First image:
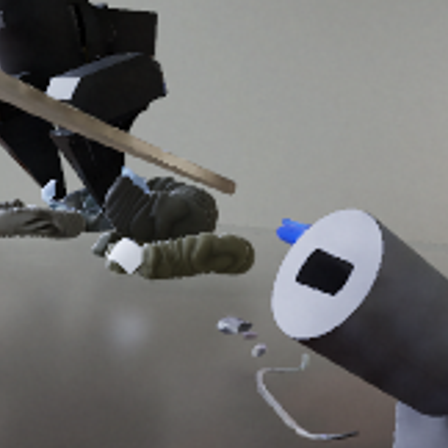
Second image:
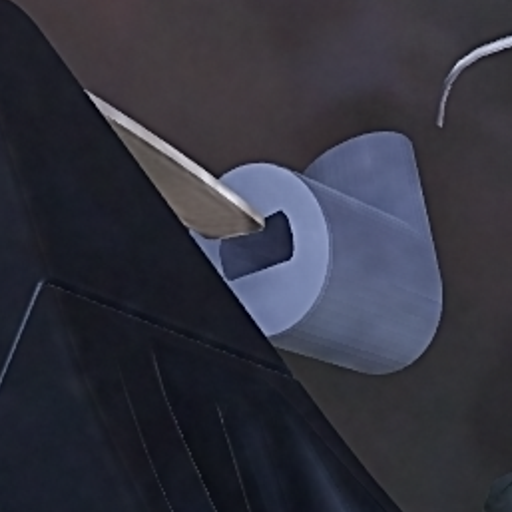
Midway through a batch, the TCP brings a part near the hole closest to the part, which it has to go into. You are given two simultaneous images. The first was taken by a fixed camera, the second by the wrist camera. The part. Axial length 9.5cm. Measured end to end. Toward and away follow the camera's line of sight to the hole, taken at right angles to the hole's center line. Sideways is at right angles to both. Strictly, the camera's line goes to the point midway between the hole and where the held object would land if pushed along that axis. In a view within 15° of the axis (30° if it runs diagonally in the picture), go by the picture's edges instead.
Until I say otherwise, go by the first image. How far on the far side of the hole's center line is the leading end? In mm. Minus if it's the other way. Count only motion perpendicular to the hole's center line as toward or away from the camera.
6

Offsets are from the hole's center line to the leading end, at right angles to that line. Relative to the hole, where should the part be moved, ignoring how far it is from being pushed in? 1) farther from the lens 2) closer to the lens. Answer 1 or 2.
2

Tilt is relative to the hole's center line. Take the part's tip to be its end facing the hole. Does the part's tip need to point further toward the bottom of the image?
Yes

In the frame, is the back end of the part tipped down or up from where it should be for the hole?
down
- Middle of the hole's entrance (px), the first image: [324, 271]
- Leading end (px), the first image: [235, 190]
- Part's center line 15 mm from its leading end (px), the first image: [120, 135]
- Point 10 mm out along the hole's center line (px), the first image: [263, 229]
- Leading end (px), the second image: [244, 231]
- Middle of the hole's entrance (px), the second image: [256, 247]
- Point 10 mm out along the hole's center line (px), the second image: [206, 229]
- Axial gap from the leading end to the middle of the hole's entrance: 13 mm
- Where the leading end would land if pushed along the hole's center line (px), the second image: [306, 254]
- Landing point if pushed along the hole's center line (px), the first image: [309, 243]
